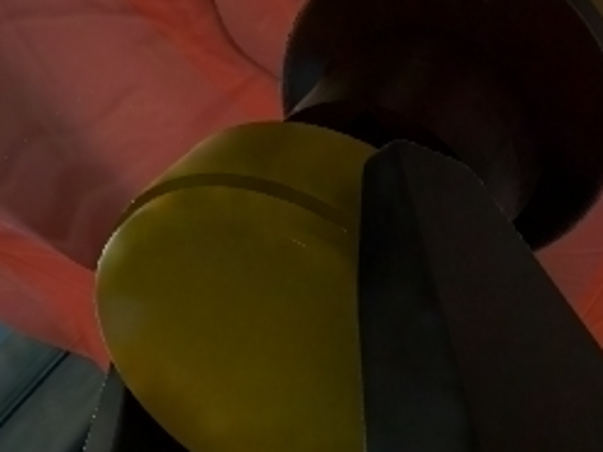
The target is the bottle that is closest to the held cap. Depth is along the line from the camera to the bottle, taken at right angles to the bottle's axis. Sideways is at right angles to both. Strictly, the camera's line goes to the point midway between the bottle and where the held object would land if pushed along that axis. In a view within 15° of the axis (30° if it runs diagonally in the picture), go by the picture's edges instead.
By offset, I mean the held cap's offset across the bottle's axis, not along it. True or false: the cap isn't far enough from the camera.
True

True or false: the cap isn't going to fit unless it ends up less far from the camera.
False

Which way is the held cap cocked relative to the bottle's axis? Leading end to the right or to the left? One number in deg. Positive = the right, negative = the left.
0

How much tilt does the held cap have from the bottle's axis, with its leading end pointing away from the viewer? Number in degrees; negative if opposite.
-1
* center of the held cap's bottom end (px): (318, 285)
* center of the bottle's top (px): (366, 217)
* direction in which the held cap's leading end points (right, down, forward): [0.44, -0.60, 0.67]
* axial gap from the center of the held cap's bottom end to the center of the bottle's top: 17.7 mm
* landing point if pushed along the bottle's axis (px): (380, 200)
